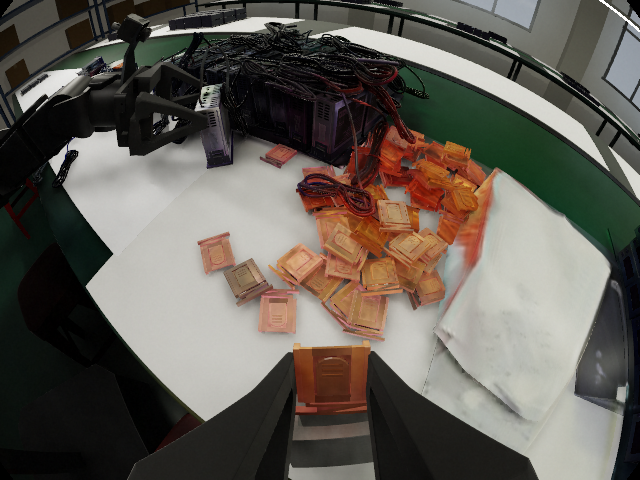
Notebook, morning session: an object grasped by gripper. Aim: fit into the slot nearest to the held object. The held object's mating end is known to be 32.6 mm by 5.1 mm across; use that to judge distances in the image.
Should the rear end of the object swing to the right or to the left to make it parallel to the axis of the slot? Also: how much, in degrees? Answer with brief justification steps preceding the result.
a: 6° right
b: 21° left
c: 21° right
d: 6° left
Leading end at [332, 411]
30 mm back along its center line: [331, 358]
If it were straight, that would be at [324, 367]
The difference has a component of 8.9 px to the right
At about 2.67 px/mm, that's 8.9 / 2.67 = 3.3 mm
Its rear end leans asin(3.3 / 30) = 6° that way, so its leading end points to the left
Final answer: d

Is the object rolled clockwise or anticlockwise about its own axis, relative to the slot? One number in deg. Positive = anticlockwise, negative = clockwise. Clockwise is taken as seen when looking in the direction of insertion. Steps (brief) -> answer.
Across its leading end, its midline runs from [295, 412] to [369, 409]
Matched to the slot, that would run from [295, 411] to [369, 409]
So it's rolled about 1° anticlockwise
Final answer: 1

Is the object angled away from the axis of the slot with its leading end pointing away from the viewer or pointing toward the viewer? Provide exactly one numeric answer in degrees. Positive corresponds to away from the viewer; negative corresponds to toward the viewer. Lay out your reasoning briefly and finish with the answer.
If it were straight, the object would be seen about 35° from end-on
It's seen about 44° from end-on
Its rear end leans 44 - 35 = 9° away from the viewer, so its leading end points toward the viewer
Final answer: -9

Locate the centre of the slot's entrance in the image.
[337, 417]

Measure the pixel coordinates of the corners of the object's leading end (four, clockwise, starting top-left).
[295, 409], [369, 406], [370, 412], [294, 415]

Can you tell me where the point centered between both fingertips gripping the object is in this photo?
[330, 363]

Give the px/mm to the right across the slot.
2.2

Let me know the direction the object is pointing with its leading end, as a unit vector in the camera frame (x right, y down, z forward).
[0.03, 0.99, 0.16]

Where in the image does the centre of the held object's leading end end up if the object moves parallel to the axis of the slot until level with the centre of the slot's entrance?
[333, 417]

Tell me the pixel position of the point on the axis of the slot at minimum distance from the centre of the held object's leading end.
[336, 411]

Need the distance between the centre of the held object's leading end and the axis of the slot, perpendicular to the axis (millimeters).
1.7 mm
